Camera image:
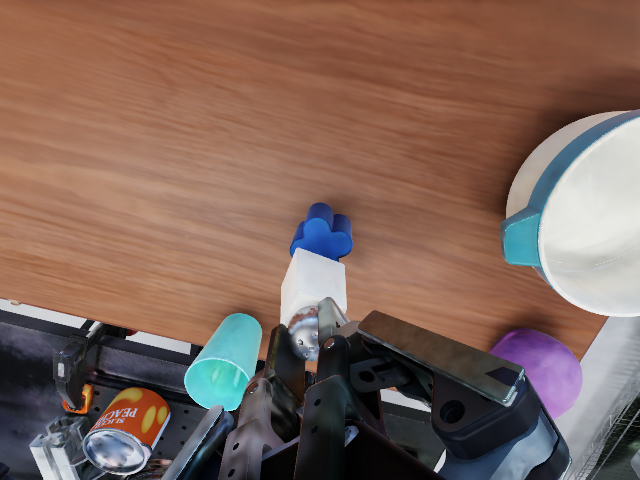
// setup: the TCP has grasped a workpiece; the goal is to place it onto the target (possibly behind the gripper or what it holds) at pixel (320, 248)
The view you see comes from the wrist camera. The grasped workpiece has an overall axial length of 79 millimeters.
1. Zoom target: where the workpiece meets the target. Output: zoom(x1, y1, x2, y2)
zoom(220, 220, 410, 410)
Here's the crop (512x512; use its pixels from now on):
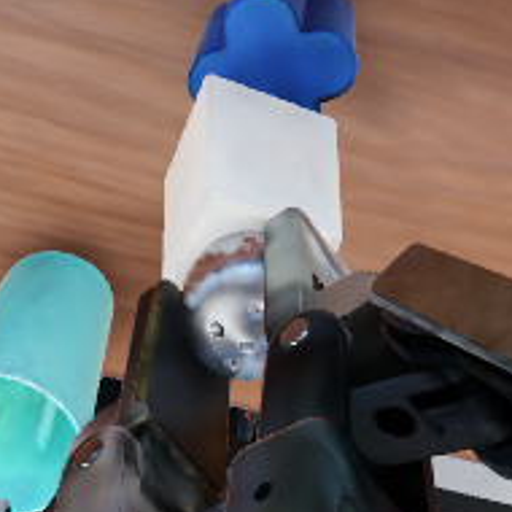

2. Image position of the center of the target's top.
(271, 75)

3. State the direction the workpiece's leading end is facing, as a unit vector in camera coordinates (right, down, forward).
[-0.01, -0.33, 0.94]

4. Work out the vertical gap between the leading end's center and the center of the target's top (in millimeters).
8.8

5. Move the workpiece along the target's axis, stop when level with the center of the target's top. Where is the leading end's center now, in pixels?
(252, 134)

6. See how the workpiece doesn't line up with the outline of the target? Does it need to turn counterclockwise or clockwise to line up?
clockwise

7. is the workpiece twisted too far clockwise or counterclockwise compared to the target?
counterclockwise

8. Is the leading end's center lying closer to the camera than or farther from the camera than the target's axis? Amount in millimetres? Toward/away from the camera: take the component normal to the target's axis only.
17.0 mm farther

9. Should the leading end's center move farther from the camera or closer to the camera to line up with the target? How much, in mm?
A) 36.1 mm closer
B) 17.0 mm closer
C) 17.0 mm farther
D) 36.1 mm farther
B

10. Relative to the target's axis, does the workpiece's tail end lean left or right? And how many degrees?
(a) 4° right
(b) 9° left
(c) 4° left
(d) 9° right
a

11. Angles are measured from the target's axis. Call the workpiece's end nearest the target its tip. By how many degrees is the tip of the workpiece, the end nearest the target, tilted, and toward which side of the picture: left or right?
4° to the left

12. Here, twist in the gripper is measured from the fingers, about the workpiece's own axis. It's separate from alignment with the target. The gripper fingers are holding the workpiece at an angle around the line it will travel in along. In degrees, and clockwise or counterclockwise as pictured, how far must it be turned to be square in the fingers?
34 degrees, clockwise

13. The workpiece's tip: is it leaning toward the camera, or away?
away

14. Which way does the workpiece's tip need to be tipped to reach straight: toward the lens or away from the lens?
Toward the lens, by 2°.
